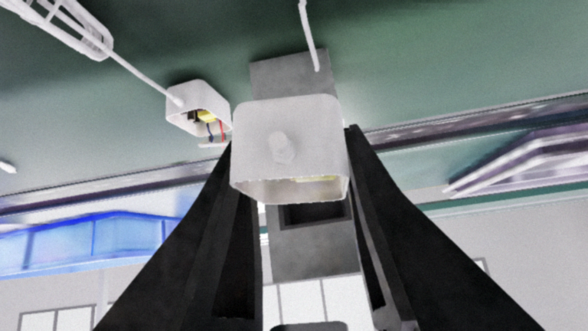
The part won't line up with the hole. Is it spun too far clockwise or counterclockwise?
It's spun 5.6° too far clockwise.
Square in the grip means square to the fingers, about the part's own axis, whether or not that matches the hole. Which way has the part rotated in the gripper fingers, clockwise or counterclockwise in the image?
Clockwise
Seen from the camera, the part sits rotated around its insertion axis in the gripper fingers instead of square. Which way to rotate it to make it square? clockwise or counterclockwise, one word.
counterclockwise
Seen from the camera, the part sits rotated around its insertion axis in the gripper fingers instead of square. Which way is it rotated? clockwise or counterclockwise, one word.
clockwise
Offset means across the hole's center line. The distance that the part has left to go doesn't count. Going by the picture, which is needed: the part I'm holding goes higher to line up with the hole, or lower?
lower
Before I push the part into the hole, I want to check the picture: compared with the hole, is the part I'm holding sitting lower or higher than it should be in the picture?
higher
